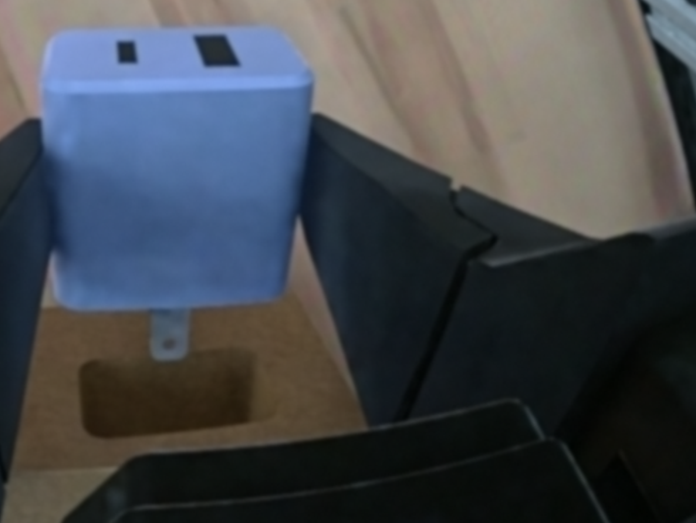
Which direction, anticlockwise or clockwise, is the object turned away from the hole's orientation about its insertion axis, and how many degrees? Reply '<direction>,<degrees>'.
clockwise,4
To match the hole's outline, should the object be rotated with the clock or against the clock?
against
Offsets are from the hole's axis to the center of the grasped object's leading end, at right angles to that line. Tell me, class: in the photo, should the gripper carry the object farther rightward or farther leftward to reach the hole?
It should carry it farther rightward.
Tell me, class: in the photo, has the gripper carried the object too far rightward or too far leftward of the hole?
It has carried it too far leftward.
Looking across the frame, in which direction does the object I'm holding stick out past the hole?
To the left.
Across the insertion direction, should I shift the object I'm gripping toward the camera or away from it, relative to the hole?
I should shift it away from the camera.
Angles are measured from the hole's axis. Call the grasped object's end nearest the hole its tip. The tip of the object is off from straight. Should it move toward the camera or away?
toward
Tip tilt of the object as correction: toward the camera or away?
As correction, the tip should be tilted 6° toward the camera.
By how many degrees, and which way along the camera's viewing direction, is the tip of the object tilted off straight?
6° away from the camera
